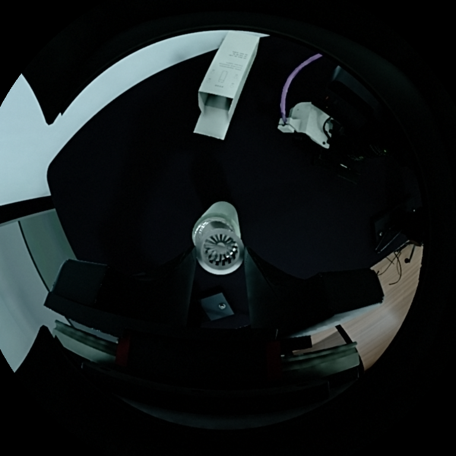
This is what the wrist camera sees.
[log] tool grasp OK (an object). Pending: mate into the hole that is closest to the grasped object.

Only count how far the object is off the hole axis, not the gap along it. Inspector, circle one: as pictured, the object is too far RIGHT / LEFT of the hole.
Right

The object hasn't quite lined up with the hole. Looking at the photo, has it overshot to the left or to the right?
It has overshot to the right.

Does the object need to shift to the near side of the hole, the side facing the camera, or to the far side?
far

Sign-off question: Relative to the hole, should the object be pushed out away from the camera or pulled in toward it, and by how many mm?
Out away from the camera, 8.7 mm

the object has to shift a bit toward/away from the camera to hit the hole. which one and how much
away, 8.7 mm
